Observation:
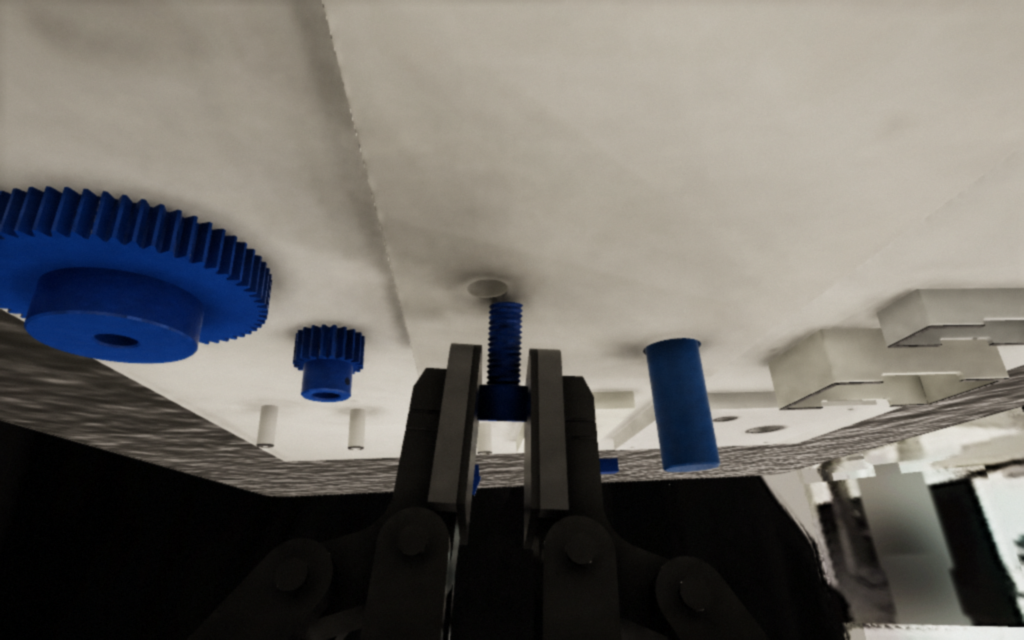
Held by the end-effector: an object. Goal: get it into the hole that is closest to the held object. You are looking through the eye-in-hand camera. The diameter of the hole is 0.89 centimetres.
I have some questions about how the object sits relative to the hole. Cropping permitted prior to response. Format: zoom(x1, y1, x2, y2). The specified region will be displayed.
zoom(420, 260, 620, 460)
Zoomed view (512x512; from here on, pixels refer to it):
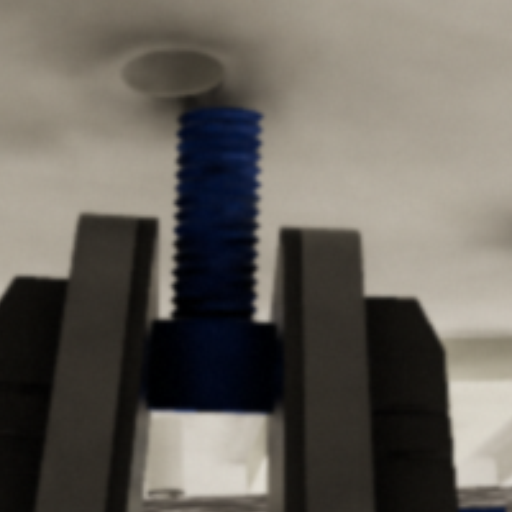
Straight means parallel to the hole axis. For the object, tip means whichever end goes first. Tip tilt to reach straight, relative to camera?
13° away from the camera.
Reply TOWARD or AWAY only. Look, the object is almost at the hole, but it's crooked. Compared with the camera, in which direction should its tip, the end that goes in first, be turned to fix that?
AWAY
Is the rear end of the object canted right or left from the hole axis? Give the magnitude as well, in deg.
left, 4°
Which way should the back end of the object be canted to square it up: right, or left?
It should be canted right.
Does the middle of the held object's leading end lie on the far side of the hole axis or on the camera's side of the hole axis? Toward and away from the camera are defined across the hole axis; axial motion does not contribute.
far side
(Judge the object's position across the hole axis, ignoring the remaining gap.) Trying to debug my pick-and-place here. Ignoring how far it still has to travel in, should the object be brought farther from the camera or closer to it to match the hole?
Closer
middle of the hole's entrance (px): (172, 75)
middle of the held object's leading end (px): (220, 115)
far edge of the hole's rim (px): (174, 97)
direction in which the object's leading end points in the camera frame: [0.03, -0.98, 0.17]
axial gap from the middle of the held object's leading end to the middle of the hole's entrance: 0.0022 m
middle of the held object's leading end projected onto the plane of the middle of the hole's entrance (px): (219, 93)
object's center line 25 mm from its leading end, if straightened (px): (233, 386)
